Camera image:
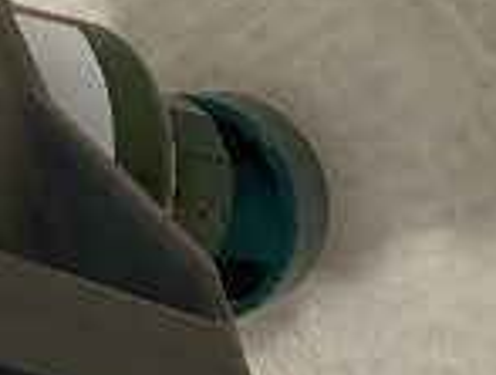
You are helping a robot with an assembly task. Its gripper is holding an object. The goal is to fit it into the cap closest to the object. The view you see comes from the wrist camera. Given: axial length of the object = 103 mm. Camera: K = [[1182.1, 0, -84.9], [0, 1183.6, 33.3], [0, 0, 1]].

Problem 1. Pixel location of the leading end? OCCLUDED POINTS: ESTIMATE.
[158, 196]

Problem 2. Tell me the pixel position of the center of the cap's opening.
[183, 209]

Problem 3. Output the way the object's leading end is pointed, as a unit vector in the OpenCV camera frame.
[0.86, 0.18, 0.47]

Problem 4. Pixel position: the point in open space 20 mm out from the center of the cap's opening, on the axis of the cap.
[125, 224]

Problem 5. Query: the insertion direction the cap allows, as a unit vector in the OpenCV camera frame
[0.63, 0.00, 0.78]

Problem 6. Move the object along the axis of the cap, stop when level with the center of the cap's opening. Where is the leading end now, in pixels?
[183, 191]

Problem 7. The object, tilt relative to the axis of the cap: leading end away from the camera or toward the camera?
toward

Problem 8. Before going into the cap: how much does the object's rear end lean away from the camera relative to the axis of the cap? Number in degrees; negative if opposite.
18

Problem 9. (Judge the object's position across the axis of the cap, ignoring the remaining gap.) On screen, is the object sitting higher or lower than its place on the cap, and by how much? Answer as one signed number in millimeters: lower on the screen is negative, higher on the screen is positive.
+2.9 mm

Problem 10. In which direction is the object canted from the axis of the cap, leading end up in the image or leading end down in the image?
down

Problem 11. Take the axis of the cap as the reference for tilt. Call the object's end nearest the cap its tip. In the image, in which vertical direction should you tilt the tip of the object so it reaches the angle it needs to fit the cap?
Up
